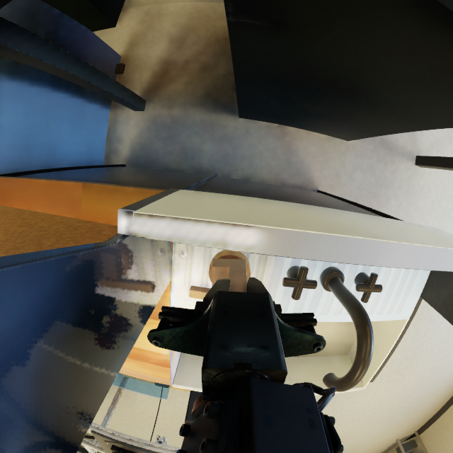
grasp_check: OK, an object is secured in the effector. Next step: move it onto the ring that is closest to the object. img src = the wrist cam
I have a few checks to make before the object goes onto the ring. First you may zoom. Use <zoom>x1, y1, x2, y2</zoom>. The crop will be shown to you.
<zoom>190, 210, 290, 310</zoom>
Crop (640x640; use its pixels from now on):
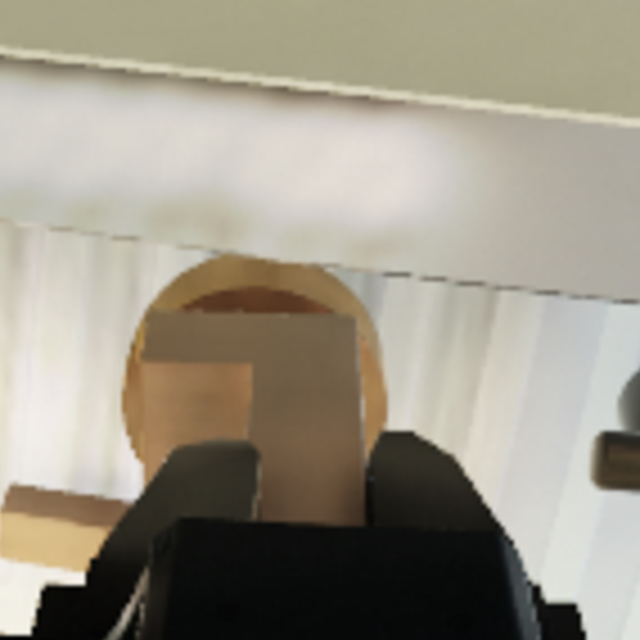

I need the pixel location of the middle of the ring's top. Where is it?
(254, 410)

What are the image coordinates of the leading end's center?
(251, 396)

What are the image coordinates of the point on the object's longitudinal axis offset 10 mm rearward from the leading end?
(249, 433)

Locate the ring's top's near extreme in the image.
(261, 285)

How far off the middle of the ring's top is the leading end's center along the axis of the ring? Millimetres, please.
2.2 mm

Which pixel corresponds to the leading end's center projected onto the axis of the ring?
(254, 417)

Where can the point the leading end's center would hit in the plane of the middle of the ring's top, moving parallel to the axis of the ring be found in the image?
(251, 389)

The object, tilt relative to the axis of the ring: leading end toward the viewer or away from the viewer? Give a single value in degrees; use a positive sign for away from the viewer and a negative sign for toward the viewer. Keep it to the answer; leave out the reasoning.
-5

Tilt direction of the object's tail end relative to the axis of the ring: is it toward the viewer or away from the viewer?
away

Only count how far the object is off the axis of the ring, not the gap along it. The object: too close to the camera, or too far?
Too close

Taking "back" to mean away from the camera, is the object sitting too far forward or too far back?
too far forward
